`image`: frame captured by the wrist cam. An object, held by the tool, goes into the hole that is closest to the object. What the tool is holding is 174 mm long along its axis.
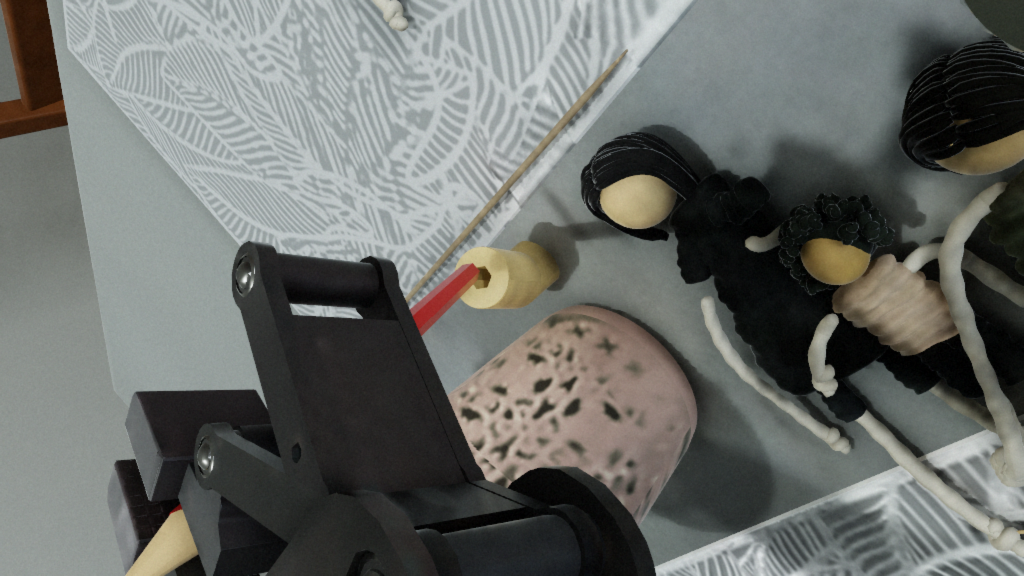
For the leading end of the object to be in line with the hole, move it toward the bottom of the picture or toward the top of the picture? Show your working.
Leading end at (470, 272), hole at (480, 277)
Gap along the axis ≈ 10.0 mm
Pushed straight in, it lands at (483, 273)
Its miss has a component of 4.4 px toward the top of the picture
Scale that way ≈ 2.79 px/mm
Offset = 4.4 / 2.79 = 1.6 mm
Answer: down
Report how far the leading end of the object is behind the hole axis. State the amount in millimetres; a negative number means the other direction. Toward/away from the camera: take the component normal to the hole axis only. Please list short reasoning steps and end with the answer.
Leading end at (470, 272), hole at (480, 277)
Gap along the axis ≈ 10.0 mm
Pushed straight in, it lands at (483, 273)
Its miss has a component of 2.3 px toward the viewer
Scale that way ≈ 2.48 px/mm
Offset = 2.3 / 2.48 = 0.9 mm
Answer: -0.9
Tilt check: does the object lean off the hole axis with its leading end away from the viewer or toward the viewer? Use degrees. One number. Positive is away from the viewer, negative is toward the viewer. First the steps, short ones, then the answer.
Leading end at (470, 272)
50 mm back along its center line: (425, 313)
If it were straight, that would be at (386, 265)
The difference has a component of 36.4 px toward the viewer
At about 3.0 px/mm, that's 36.4 / 3.0 = 12.1 mm
Its back end leans asin(12.1 / 50) = 14° that way, so its leading end points away from the viewer
Answer: 14
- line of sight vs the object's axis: 20°
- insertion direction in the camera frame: [0.42, 0.02, 0.91]
